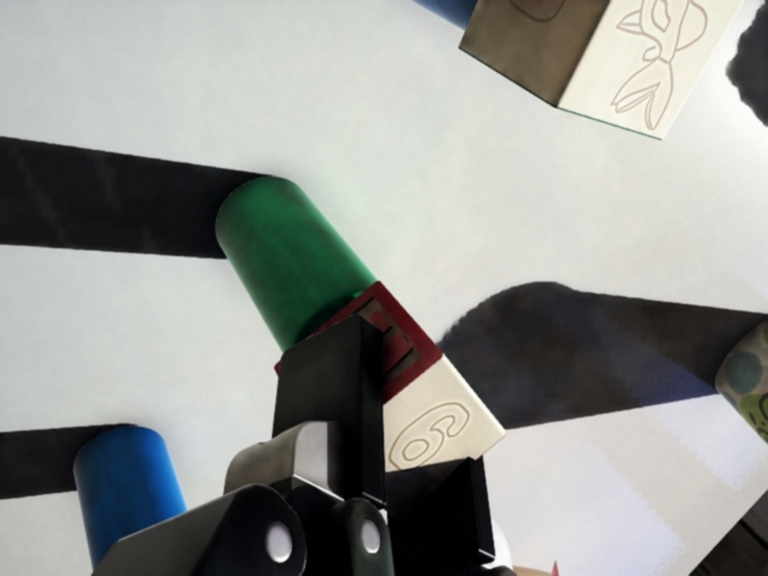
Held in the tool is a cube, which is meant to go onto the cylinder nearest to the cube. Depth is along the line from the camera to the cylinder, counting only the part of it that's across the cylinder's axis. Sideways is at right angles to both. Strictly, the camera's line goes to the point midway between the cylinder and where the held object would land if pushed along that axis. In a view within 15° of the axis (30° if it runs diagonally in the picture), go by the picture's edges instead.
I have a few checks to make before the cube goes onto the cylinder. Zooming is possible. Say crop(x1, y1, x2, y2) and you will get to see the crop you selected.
crop(210, 230, 510, 530)
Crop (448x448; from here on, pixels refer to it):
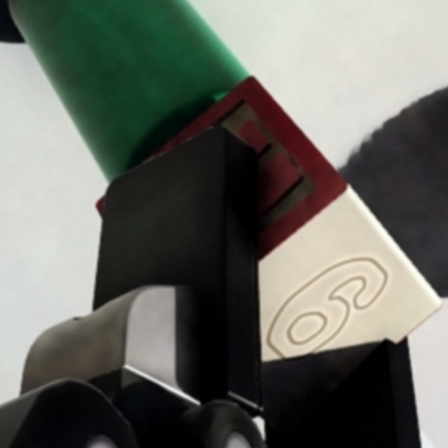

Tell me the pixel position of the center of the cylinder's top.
(208, 167)

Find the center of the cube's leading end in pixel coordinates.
(226, 193)

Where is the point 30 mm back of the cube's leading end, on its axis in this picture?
(312, 321)

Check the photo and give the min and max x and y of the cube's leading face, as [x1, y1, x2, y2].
[92, 71, 344, 303]

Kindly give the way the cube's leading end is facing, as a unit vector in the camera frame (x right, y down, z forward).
[-0.40, -0.47, 0.78]

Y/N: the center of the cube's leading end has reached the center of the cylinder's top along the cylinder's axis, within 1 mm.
No

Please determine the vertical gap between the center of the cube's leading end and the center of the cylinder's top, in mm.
6.2 mm

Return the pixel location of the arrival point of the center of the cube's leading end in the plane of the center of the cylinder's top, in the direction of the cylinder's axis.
(209, 169)

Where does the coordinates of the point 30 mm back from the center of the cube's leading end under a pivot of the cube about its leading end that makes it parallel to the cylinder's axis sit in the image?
(321, 336)

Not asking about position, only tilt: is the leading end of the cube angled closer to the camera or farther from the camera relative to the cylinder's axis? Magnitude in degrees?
Farther, 7°

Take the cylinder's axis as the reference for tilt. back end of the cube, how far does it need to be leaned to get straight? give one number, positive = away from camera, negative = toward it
+7°

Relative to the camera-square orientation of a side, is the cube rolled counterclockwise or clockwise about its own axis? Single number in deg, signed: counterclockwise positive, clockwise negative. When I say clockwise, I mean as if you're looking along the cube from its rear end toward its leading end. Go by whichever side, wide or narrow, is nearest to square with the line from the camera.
+7

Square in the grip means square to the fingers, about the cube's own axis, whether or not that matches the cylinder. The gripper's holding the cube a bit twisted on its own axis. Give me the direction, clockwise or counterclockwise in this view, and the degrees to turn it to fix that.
Counterclockwise, 10°

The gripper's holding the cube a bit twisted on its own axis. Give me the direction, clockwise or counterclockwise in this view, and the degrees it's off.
Clockwise, 10°

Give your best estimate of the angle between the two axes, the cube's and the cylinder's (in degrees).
7°
